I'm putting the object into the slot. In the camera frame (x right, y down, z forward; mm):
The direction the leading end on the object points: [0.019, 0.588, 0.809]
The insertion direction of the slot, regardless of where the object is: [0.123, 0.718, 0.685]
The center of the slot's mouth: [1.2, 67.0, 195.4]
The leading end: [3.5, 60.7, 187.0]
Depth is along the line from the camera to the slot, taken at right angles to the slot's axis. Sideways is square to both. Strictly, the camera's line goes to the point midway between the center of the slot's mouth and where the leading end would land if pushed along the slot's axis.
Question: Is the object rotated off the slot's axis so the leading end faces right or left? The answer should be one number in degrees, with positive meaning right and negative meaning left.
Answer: -4
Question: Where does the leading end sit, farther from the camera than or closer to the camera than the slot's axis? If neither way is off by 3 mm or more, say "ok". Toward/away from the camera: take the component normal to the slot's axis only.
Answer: ok
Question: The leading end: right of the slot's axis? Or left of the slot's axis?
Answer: right
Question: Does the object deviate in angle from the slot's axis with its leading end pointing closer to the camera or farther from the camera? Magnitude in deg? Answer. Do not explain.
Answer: farther, 11°
